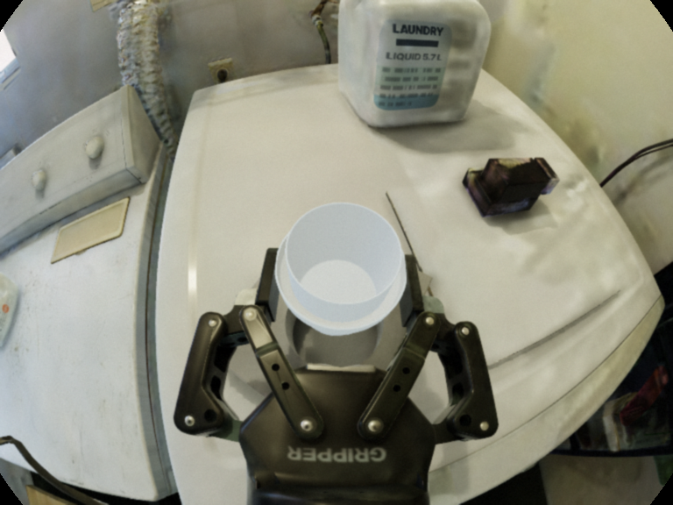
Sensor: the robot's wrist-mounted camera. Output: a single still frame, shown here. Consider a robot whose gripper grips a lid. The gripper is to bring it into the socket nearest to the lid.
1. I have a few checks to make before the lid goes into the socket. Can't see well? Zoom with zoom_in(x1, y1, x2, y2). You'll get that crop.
zoom_in(190, 170, 410, 390)
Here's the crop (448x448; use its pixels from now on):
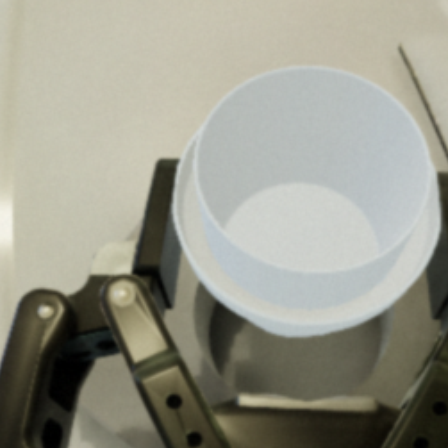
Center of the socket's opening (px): [293, 308]
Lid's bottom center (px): [299, 255]
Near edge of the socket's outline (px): [297, 408]
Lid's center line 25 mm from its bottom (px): [303, 225]
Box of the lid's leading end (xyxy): [213, 181, 382, 337]
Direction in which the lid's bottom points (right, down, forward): [-0.06, 0.50, 0.87]
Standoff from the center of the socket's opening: 3.1 mm
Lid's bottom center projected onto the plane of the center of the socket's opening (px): [299, 258]
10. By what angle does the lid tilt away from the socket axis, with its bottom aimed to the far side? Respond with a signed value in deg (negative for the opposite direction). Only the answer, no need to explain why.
1
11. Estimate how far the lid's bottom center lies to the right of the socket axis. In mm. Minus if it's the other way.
2.7
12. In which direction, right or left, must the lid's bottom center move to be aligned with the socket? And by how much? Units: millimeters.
2.7 mm left
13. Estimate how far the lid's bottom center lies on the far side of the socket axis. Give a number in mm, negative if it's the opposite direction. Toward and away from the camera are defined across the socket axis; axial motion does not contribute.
17.9
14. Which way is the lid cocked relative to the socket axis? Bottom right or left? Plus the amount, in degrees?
4 degrees left
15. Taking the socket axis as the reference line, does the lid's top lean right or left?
Right
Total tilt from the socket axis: 4 degrees
